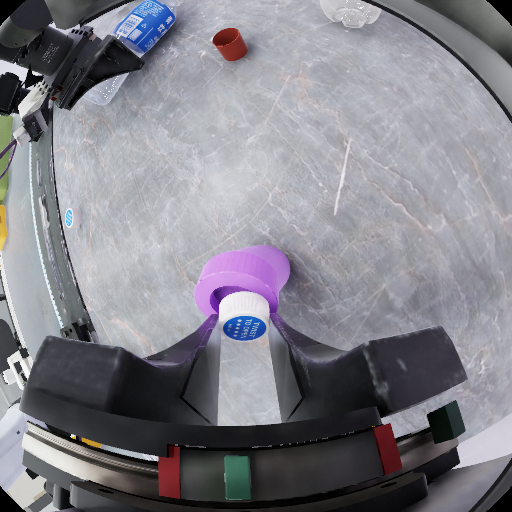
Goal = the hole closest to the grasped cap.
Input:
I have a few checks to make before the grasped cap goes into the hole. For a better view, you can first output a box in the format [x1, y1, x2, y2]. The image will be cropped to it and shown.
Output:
[200, 230, 310, 340]
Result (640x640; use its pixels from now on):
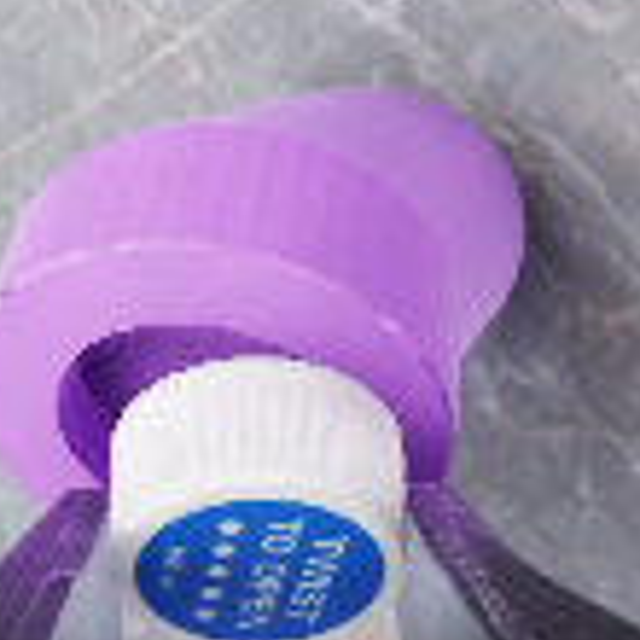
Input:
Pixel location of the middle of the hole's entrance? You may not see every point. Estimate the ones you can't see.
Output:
[204, 433]
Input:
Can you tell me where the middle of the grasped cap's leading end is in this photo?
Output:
[256, 457]
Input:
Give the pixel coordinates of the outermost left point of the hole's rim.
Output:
[55, 401]
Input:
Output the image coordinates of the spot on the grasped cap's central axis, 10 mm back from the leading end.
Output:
[259, 532]
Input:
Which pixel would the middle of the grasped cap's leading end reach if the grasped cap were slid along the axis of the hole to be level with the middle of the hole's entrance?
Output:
[259, 439]
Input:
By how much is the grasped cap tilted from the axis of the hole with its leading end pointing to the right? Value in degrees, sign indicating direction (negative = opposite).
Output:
-9
